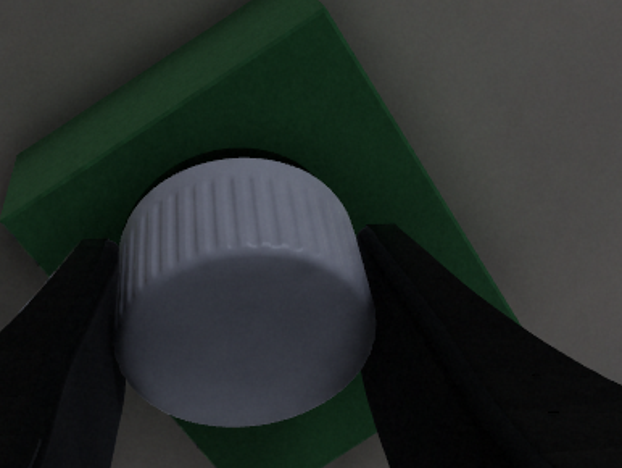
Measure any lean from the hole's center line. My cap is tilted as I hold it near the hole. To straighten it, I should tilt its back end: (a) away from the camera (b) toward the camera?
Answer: b
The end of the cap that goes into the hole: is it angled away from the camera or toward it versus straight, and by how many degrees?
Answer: Toward the camera, 11.4°
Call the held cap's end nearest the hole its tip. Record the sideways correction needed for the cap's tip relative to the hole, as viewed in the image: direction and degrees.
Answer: Left, 7.2°
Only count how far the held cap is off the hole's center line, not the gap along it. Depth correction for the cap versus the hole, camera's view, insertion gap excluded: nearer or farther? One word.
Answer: farther
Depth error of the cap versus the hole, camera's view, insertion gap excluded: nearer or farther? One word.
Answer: nearer
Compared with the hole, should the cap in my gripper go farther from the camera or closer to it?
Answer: It should go farther from the camera.
